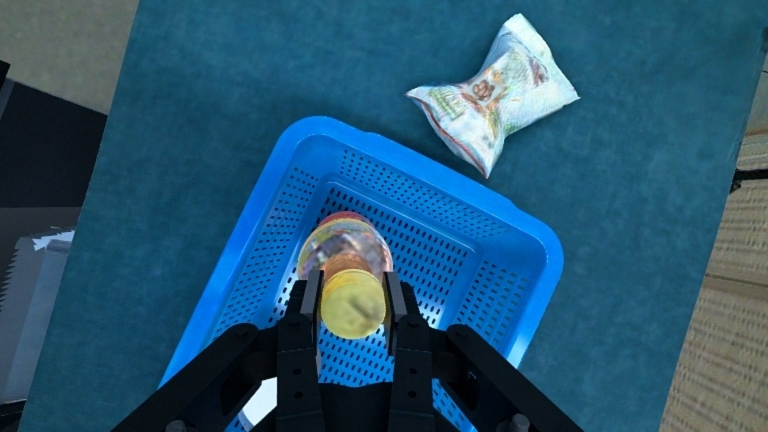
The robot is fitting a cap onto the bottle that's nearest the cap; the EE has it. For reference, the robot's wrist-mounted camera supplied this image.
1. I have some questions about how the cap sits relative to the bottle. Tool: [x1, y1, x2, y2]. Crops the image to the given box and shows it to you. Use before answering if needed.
[300, 240, 410, 350]
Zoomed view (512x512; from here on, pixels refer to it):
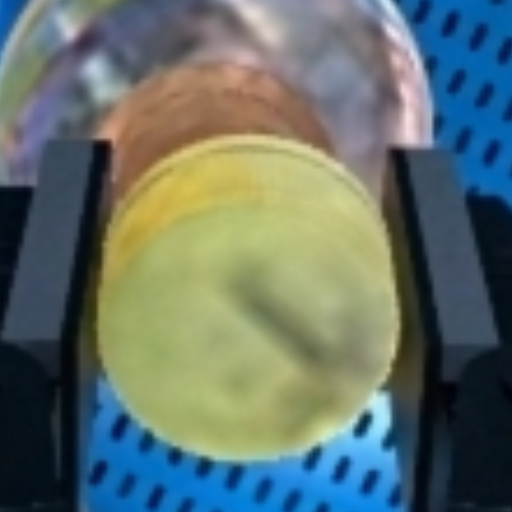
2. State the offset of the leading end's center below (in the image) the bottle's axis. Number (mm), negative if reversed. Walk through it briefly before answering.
Leading end at (247, 267), bottle at (210, 213)
Gap along the axis ≈ 18.8 mm
Pushed straight on, it lands at (246, 227)
Its miss has a component of 14.7 px toward the bottom of the picture
Scale that way ≈ 8.59 px/mm
Offset = 14.7 / 8.59 = 1.7 mm
Final answer: 1.7
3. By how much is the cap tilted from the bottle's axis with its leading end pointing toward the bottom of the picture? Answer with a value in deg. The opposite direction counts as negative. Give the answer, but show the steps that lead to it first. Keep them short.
Leading end at (247, 267)
10 mm back along its center line: (247, 314)
If it were straight, that would be at (247, 291)
The difference has a component of 23.4 px toward the bottom of the picture
At about 9.97 px/mm, that's 23.4 / 9.97 = 2.3 mm
Its rear end leans asin(2.3 / 10) = 13° that way, so its leading end points toward the top of the picture
Final answer: -13
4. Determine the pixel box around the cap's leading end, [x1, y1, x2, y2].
[101, 133, 391, 394]
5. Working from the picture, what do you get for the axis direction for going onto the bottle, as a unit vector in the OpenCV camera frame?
[-0.08, -0.03, 1.00]
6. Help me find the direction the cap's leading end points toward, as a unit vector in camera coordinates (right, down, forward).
[-0.08, -0.26, 0.96]
